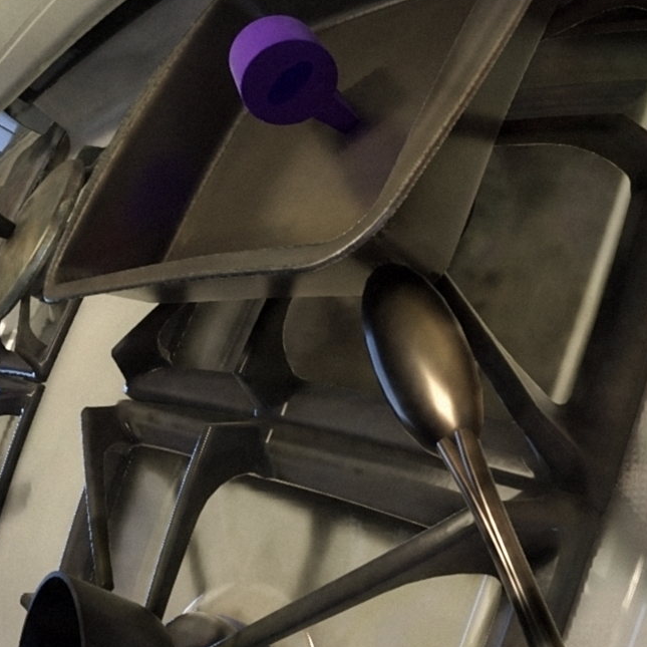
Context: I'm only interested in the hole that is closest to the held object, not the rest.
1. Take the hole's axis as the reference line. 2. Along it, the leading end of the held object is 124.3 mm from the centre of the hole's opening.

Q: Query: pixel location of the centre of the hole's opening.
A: (289, 83)

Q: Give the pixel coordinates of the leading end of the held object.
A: (376, 269)

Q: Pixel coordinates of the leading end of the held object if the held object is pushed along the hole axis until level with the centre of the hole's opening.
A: (282, 87)

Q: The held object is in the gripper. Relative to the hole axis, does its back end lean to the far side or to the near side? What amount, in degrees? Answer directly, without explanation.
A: 0 degrees

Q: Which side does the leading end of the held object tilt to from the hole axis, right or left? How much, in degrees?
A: 0 degrees

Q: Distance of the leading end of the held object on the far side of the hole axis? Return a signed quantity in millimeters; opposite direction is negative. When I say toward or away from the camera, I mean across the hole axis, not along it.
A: 0.2
